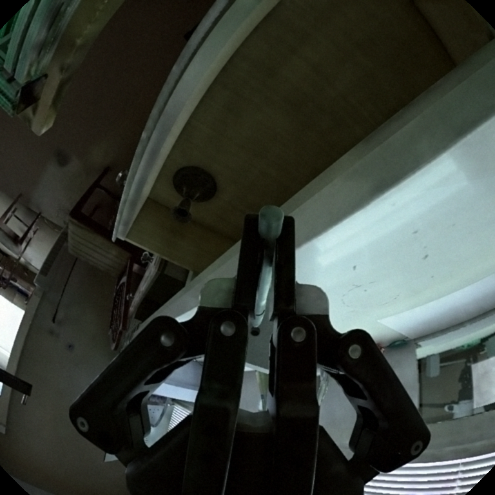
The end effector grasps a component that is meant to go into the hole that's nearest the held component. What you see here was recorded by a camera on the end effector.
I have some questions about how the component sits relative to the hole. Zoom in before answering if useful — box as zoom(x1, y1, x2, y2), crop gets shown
zoom(200, 280, 300, 380)
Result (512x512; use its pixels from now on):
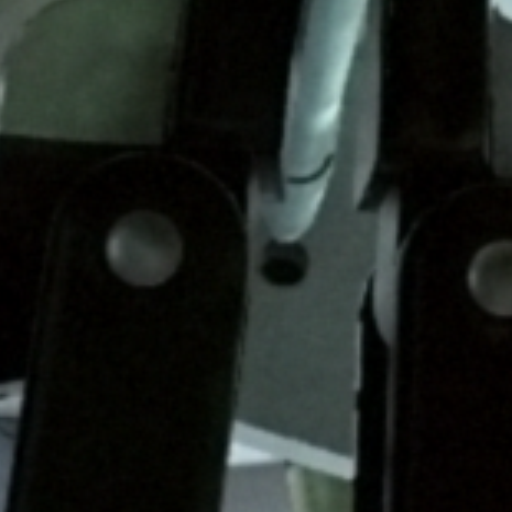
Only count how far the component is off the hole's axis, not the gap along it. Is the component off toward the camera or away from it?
away
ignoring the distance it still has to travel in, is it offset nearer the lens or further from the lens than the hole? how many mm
further from the lens, 2.8 mm
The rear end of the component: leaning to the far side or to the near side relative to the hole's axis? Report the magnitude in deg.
4 deg to the near side
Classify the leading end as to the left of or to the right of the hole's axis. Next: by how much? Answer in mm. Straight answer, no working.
0.6 mm left
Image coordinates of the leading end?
[286, 225]
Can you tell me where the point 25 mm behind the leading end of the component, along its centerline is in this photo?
[291, 193]
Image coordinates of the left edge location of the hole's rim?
[257, 257]
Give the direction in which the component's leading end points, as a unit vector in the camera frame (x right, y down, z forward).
[0.00, 0.53, 0.85]
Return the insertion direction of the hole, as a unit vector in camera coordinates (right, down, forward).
[-0.01, 0.59, 0.81]
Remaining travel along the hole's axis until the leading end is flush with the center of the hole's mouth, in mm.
Hard to tell from this far: probably 0 to 21 mm. A closer look would settle it.
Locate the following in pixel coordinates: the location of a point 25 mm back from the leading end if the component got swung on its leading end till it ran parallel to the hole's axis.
[293, 183]
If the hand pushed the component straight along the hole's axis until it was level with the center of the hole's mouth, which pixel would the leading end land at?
[282, 248]
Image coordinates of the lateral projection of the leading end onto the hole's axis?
[287, 240]
